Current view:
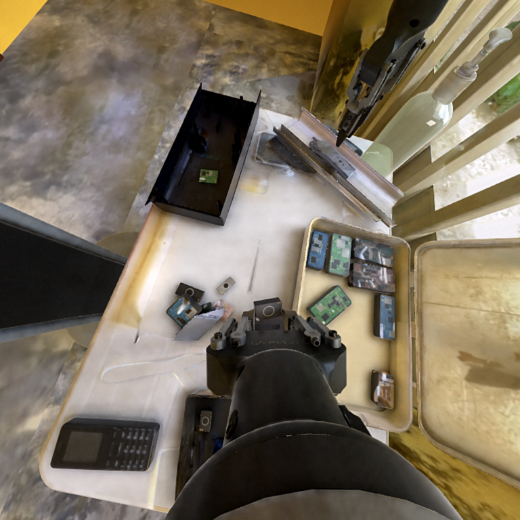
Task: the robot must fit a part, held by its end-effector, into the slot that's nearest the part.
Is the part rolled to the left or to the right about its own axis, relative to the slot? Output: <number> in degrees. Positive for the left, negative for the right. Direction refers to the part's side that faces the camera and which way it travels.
-10
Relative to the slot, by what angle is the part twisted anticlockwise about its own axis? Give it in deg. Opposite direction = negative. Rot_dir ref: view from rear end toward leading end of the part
10
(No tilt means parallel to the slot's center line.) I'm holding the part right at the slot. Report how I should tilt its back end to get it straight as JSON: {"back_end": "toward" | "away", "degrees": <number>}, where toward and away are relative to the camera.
{"back_end": "away", "degrees": 8}
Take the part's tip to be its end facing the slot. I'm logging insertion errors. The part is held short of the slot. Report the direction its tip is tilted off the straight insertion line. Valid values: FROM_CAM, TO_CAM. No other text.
FROM_CAM
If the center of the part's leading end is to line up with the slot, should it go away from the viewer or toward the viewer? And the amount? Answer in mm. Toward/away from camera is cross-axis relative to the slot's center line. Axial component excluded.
Hard to tell from this view: somewhere between 4.0 mm toward and 6.0 mm away. I'd look again from closer, or from another side.
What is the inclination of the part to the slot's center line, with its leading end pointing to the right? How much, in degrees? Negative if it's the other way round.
5
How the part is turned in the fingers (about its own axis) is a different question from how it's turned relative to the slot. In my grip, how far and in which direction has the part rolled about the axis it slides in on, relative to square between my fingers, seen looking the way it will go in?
14° counterclockwise
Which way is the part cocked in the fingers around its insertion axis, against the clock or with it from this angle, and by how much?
Against the clock, 14°
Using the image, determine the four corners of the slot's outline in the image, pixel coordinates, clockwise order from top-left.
(253,324), (279,324), (280,329), (254,329)
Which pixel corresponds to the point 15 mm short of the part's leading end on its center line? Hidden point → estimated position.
(267,306)
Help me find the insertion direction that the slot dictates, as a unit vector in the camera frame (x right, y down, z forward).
[-0.05, 0.98, 0.19]
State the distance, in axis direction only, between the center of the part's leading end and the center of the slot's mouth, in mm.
16.0
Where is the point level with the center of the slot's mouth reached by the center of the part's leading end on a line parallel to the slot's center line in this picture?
(267,326)
